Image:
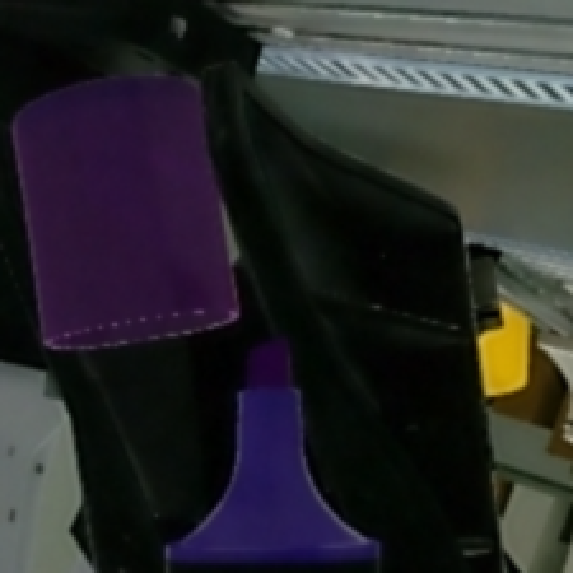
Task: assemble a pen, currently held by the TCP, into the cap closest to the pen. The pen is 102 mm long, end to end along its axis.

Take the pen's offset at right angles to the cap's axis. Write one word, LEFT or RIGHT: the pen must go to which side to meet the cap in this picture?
LEFT

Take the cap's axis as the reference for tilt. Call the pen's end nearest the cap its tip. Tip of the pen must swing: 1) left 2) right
1

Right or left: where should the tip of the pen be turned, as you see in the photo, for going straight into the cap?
left

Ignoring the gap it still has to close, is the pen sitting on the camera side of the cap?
Yes

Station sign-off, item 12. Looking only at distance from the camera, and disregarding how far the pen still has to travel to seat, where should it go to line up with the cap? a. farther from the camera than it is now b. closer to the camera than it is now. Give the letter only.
a
